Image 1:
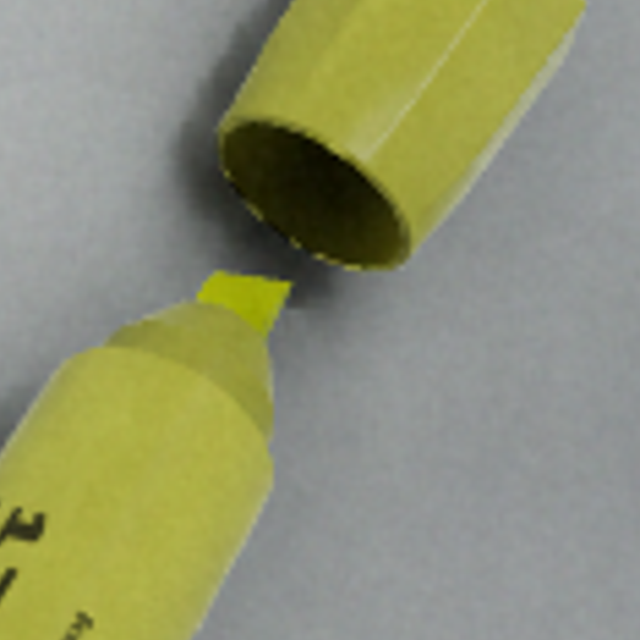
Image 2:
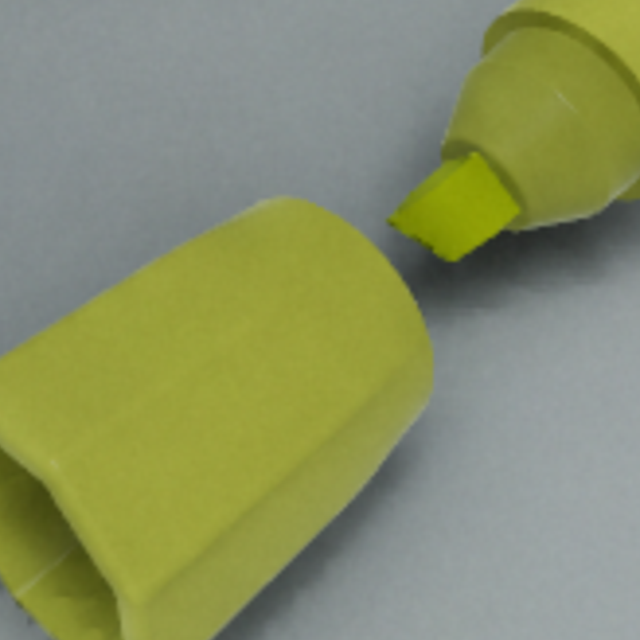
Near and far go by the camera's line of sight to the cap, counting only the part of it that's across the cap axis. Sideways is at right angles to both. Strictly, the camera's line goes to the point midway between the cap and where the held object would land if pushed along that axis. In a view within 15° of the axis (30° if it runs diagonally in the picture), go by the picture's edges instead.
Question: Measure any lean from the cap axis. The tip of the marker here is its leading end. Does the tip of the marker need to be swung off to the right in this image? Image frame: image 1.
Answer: Yes.

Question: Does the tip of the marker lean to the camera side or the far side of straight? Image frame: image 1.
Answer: It leans to the far side, by 14°.

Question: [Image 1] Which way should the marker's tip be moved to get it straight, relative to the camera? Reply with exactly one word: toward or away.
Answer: toward

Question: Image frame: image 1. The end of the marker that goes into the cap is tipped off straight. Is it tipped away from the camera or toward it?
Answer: away
